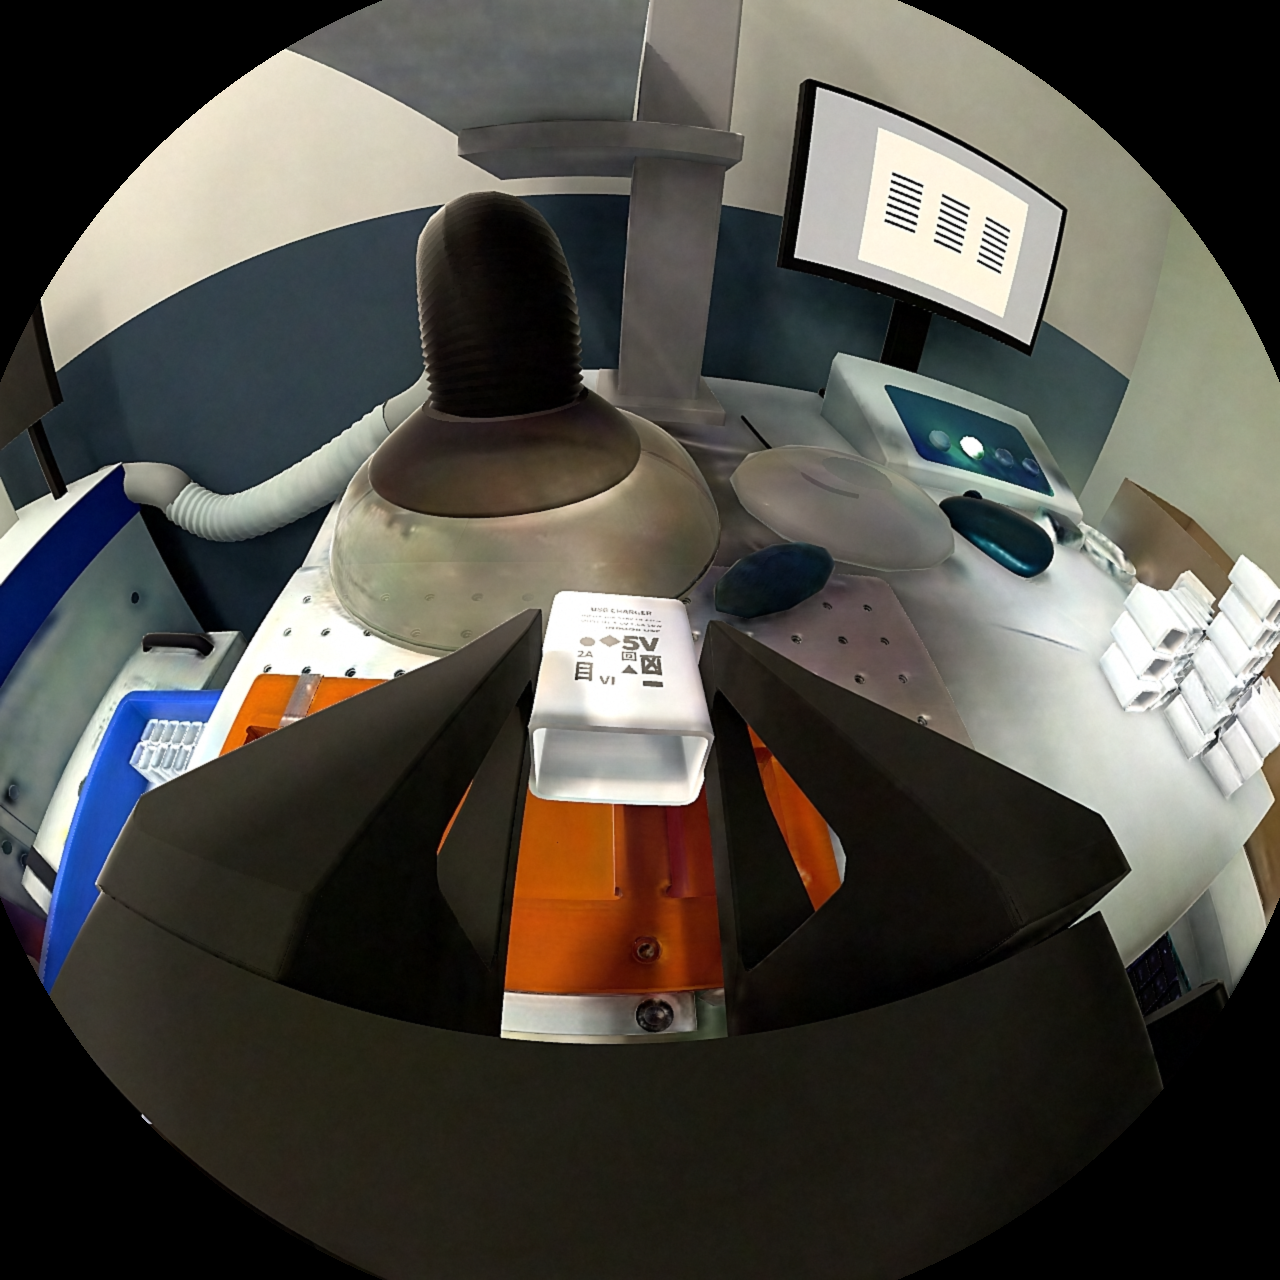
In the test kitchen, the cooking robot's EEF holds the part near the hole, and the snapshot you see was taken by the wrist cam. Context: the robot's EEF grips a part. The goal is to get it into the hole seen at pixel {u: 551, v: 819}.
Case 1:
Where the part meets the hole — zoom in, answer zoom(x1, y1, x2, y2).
zoom(470, 540, 920, 990)
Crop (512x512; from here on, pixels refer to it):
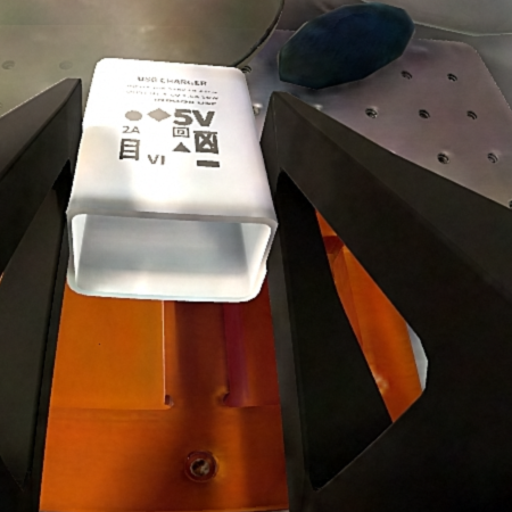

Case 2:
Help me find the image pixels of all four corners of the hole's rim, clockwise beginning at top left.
[28, 234], [168, 238], [172, 410], [7, 403]

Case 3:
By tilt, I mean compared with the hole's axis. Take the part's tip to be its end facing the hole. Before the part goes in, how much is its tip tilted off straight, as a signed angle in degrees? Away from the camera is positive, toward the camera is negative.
-9°

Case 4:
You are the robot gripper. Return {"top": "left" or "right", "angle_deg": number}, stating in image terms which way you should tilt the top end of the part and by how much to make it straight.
{"top": "left", "angle_deg": 4}

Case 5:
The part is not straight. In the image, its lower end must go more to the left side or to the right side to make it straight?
right

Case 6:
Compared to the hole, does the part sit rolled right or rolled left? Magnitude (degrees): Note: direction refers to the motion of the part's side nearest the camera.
left, 1 degree

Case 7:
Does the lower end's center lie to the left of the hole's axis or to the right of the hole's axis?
right

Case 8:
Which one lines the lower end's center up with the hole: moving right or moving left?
left

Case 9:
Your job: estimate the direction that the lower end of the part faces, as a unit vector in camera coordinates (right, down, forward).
[-0.11, 0.80, 0.59]

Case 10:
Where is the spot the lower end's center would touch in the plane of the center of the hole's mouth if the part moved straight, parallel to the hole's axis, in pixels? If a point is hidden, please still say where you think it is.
[160, 278]

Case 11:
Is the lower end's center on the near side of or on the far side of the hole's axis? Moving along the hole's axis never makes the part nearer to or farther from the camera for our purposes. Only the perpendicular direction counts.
far side

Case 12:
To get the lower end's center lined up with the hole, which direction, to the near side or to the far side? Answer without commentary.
near side

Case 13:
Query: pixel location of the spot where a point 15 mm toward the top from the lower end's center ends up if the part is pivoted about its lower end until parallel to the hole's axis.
[165, 164]

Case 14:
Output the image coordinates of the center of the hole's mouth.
[92, 317]

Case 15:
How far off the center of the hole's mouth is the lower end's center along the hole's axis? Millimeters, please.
32.4 mm

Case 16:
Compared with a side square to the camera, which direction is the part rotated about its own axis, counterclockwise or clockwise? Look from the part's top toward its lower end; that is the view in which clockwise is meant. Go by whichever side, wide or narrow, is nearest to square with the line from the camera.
counterclockwise
